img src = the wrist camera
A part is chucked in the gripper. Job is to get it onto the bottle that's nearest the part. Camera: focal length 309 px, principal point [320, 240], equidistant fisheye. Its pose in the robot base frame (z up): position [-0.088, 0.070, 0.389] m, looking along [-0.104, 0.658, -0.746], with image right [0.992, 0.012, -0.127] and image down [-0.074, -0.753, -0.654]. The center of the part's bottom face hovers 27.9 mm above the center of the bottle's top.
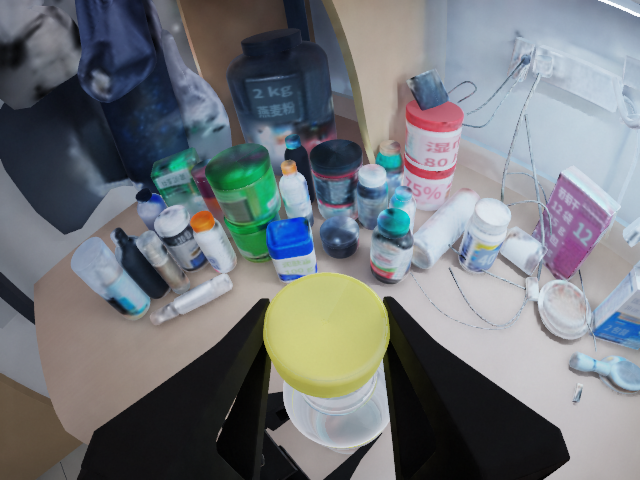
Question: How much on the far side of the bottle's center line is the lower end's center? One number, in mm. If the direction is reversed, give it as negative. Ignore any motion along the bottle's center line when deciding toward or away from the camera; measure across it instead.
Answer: -2.6

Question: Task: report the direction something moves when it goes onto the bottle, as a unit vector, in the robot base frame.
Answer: [0.00, 0.00, -1.00]

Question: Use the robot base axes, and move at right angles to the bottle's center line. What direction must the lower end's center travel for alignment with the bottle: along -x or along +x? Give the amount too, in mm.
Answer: -x, 0.3 mm

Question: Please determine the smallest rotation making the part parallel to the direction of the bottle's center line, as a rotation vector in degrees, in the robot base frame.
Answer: [0, -6, 0]

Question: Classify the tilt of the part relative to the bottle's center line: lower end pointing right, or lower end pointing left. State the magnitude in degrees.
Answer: left, 6°

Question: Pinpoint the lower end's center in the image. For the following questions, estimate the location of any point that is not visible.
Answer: [326, 343]

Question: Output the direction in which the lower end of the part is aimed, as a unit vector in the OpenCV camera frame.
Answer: [0.03, 0.66, 0.75]

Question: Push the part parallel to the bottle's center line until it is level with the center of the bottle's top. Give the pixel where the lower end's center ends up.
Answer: [333, 366]
